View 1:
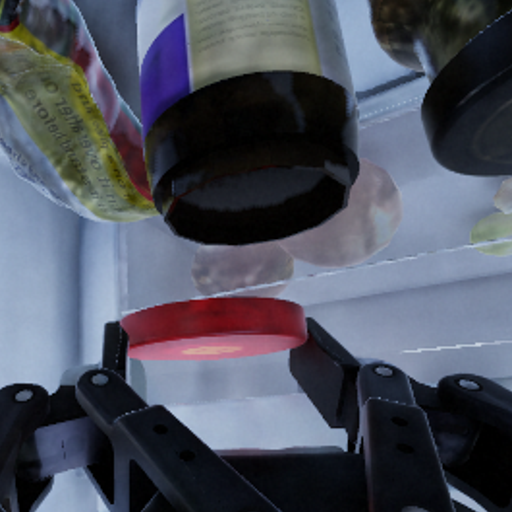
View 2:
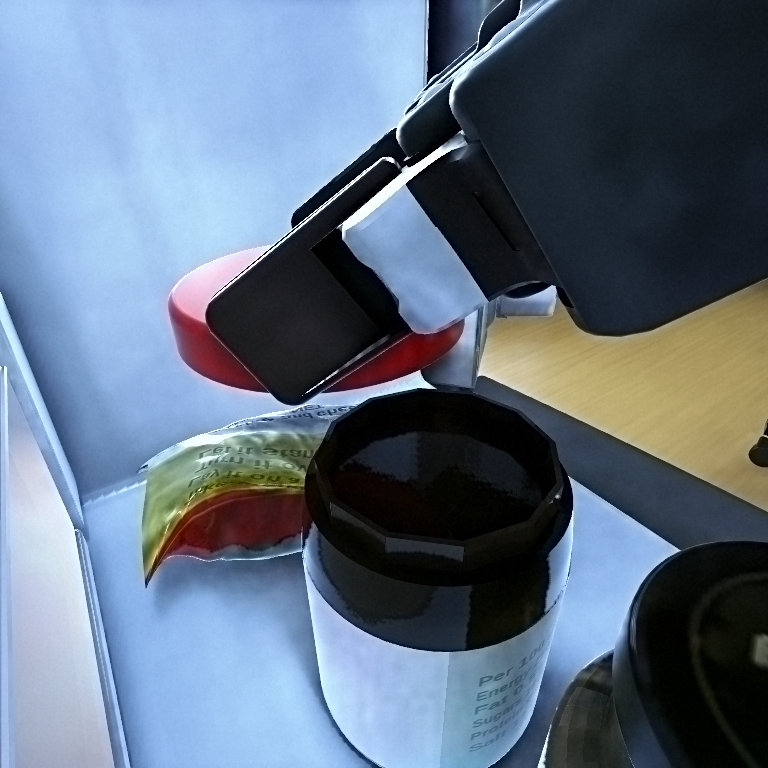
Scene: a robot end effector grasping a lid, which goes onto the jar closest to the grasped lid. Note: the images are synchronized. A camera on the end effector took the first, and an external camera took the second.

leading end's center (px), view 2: [323, 321]
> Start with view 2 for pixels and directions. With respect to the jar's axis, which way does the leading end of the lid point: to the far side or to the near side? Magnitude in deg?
1 degree to the far side
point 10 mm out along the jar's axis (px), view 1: [257, 242]
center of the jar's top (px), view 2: [436, 450]
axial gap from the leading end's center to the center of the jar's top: 28.0 mm
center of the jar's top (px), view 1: [253, 213]
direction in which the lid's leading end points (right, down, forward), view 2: [0.03, 0.85, 0.52]
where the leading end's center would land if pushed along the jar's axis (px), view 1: [202, 244]
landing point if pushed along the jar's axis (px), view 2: [332, 421]
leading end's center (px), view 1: [208, 319]
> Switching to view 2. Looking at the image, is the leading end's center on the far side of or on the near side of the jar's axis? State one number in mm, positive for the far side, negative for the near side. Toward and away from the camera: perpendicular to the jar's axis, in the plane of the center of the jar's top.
13.1
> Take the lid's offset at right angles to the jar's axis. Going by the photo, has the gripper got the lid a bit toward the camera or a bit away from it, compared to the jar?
A bit away from the camera, 13.1 mm.
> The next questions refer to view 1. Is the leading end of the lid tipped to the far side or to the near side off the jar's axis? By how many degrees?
1 degree to the near side
